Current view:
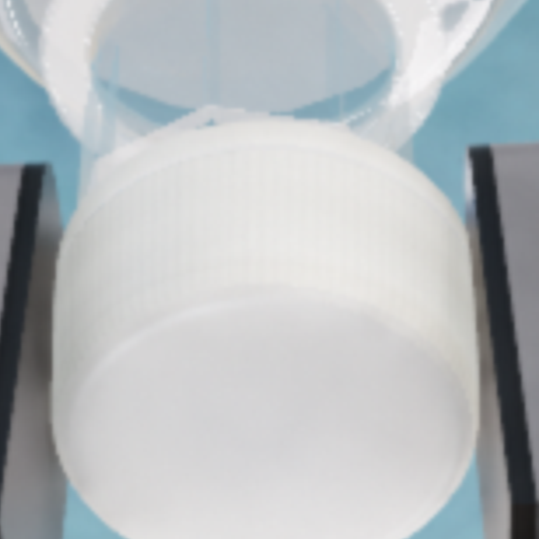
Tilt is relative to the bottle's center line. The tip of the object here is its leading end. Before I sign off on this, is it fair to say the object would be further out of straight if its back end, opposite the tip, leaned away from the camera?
No
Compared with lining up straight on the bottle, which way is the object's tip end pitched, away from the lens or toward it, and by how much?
Away from the lens, 7°
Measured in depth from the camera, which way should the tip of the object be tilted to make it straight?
Toward the camera
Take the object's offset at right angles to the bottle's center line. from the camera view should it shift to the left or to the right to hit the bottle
to the left
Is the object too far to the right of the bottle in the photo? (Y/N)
Y
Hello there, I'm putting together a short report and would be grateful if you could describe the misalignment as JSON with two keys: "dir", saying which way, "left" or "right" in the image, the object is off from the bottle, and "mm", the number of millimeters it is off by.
{"dir": "right", "mm": 1.5}
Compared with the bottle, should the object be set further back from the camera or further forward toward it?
Further forward
